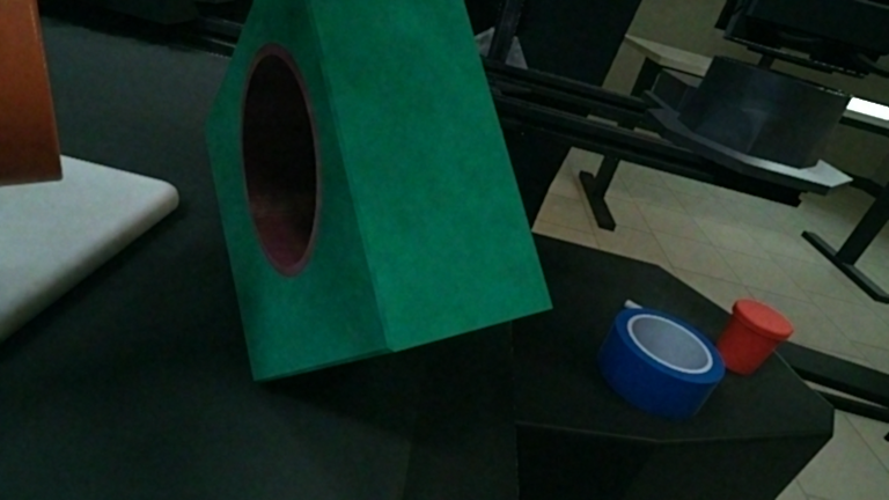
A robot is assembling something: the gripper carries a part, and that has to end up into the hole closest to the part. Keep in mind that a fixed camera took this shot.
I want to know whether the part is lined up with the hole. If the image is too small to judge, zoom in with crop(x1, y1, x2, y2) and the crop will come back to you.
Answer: crop(0, 0, 430, 430)
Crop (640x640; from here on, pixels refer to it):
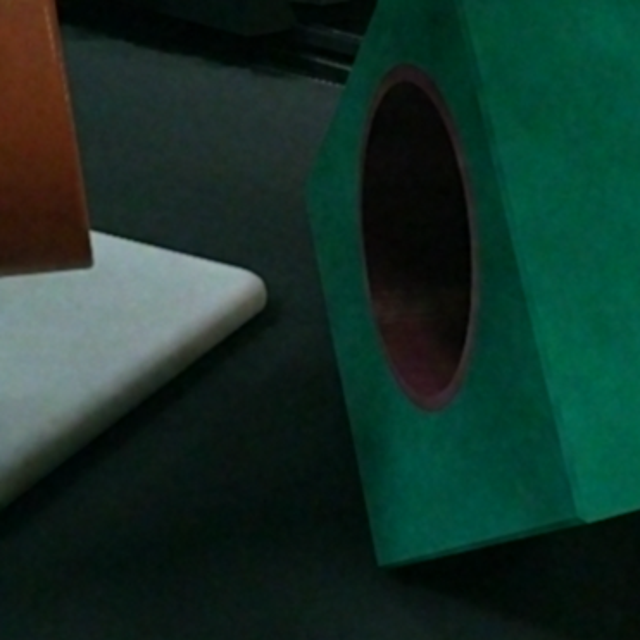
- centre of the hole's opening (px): (408, 244)
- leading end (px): (70, 107)
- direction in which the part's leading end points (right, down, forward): [0.81, -0.12, 0.58]
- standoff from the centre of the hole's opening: 32.5 mm
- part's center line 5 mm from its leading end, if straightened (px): (9, 103)
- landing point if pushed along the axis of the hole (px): (380, 128)

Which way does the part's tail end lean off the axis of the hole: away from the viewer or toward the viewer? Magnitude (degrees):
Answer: away, 1°

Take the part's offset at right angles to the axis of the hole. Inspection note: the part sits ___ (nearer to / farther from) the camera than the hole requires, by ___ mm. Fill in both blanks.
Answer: Farther from, 8.7 mm
